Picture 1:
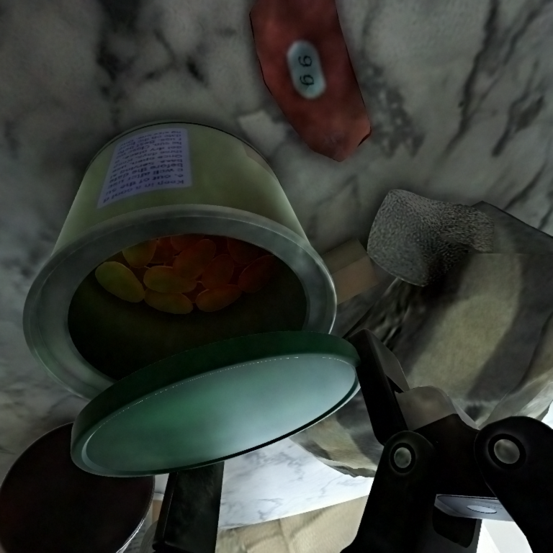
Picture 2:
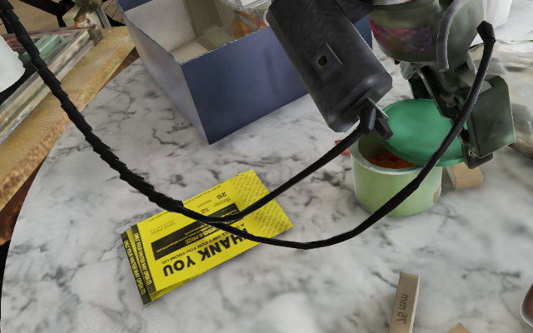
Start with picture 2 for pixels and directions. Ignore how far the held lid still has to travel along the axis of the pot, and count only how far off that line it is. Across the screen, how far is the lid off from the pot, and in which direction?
26 mm to the right

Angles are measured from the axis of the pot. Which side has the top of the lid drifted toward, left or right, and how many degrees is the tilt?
Right, 10.2°
